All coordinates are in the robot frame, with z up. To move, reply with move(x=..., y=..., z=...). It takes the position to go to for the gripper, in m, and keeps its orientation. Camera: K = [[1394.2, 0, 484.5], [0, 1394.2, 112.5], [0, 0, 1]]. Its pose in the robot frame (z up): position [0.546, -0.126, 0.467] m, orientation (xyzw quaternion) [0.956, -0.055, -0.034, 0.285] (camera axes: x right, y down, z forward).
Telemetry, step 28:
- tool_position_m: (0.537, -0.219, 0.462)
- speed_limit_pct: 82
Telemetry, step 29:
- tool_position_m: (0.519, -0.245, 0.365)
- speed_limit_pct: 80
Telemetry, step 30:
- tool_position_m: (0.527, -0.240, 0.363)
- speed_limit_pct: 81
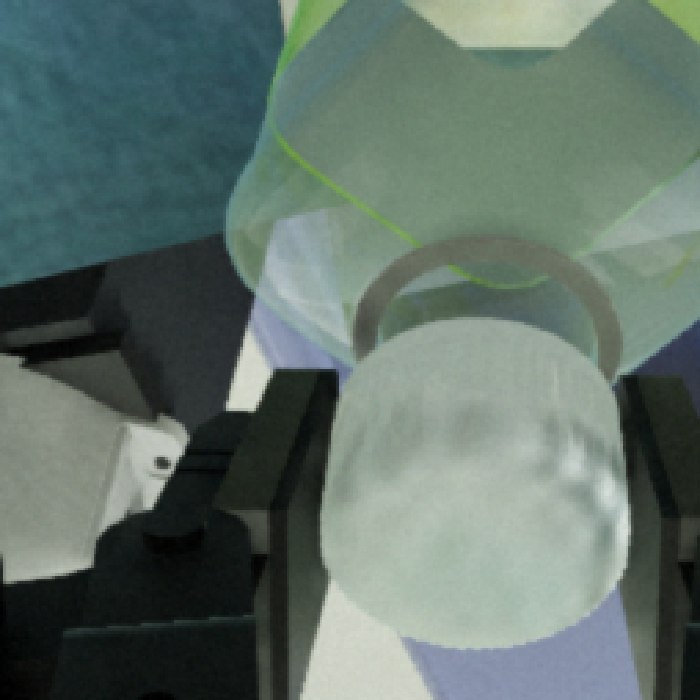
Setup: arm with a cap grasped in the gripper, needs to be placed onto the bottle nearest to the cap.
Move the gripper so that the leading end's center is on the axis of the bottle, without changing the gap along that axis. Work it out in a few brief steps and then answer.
Now at (0.527, -0.240, 0.363)
Move by (0.001, 0.002, 0.000)
x: 0.527 + 0.001 = 0.528
y: -0.240 + 0.002 = -0.238
z: 0.363 + 0.000 = 0.363
Answer: move(x=0.528, y=-0.238, z=0.363)
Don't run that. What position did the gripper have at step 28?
(0.537, -0.219, 0.462)
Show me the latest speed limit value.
81%
